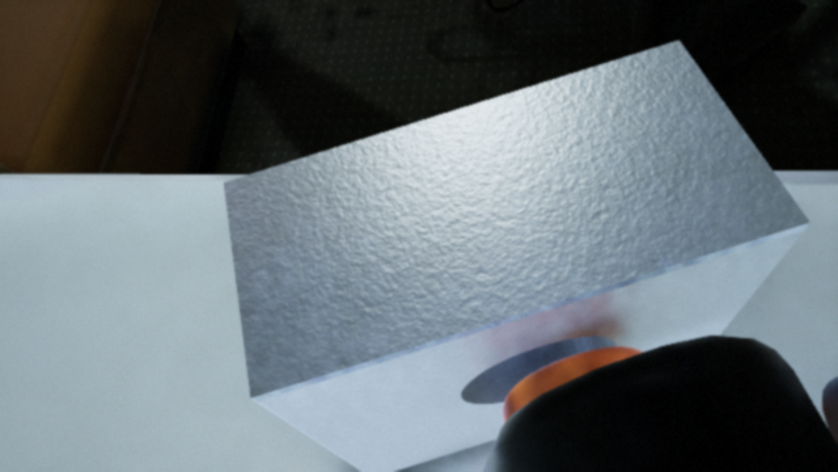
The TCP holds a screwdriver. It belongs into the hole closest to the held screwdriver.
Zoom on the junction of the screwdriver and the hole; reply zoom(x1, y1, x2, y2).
zoom(360, 92, 740, 472)
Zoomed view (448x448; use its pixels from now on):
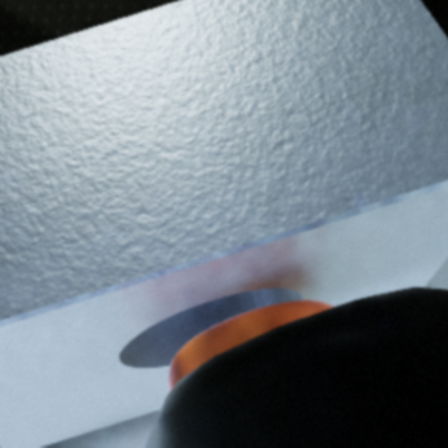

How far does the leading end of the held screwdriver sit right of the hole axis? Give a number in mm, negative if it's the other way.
6

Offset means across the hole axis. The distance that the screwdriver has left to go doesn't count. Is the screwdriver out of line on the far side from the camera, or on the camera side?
On the camera side, 3 mm.

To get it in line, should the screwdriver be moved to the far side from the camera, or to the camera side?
To the far side from the camera, 3 mm.

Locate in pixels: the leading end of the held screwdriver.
(248,332)

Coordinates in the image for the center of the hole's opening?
(210,331)

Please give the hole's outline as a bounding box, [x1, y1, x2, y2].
[119, 288, 301, 368]

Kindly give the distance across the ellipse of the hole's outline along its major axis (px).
193 px

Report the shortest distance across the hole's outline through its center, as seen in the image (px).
51 px

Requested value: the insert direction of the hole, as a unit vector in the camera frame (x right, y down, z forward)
[-0.26, -0.82, 0.51]

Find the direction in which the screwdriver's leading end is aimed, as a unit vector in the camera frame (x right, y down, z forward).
[-0.26, -0.82, 0.52]

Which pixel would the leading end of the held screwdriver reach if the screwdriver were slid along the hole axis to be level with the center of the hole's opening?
(241,315)
